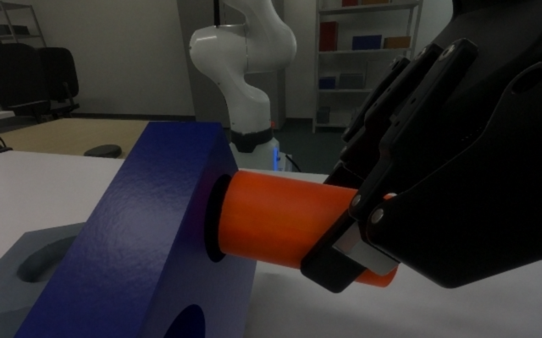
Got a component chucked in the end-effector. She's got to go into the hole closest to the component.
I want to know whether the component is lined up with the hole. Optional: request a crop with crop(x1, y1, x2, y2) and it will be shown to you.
crop(190, 110, 410, 330)
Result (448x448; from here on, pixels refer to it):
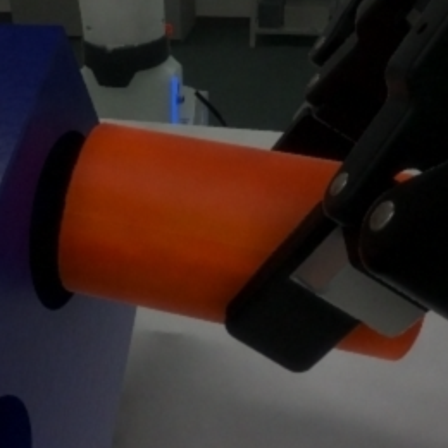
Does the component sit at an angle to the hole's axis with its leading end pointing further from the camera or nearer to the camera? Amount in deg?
nearer, 4°
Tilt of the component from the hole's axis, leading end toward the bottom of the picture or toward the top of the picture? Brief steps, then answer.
Leading end at (88, 204)
50 mm back along its center line: (275, 240)
If it were straight, that would be at (278, 219)
The difference has a component of 20.6 px toward the bottom of the picture
At about 4.0 px/mm, that's 20.6 / 4.0 = 5.2 mm
Its back end leans asin(5.2 / 50) = 6° that way, so its leading end points toward the top of the picture
=> up
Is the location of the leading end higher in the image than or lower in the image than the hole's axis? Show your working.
Leading end at (88, 204), hole at (68, 217)
Gap along the axis ≈ 4.0 mm
Pushed straight in, it lands at (74, 203)
Its miss has a component of 14.8 px toward the top of the picture
Scale that way ≈ 3.79 px/mm
Offset = 14.8 / 3.79 = 3.9 mm
=> higher
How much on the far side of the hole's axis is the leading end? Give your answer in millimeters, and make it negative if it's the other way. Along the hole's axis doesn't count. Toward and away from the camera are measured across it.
3.2
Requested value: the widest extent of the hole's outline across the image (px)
181 px
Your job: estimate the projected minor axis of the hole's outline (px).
65 px
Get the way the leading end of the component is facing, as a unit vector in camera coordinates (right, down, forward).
[-0.98, -0.16, 0.14]
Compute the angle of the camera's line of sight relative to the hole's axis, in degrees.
69°
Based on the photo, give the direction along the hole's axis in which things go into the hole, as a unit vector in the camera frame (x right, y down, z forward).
[-0.98, -0.05, 0.20]
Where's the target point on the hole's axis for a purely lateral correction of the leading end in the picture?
(83, 218)
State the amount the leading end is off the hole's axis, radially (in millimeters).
5.0 mm
